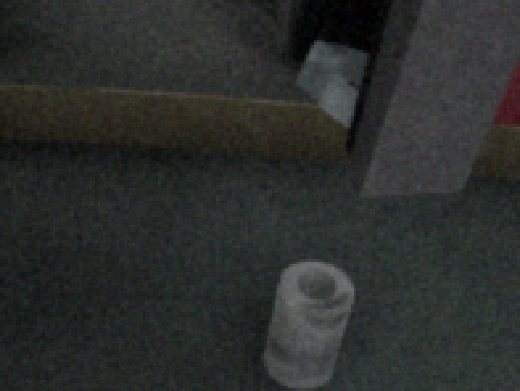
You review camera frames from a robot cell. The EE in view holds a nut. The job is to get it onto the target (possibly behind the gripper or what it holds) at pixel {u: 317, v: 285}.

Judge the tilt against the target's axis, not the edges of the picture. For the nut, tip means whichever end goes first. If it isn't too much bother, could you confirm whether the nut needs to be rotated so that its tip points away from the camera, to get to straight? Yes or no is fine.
Yes

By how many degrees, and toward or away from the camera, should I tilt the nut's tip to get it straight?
10 degrees, away from the camera.

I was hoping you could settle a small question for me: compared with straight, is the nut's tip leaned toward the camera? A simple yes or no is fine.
Yes

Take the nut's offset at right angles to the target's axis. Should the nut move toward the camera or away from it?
toward

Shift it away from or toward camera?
Toward

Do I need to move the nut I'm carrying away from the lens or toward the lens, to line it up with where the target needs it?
I need to move it toward the lens.

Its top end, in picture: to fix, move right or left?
left

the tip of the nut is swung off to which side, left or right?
left

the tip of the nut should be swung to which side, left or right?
right
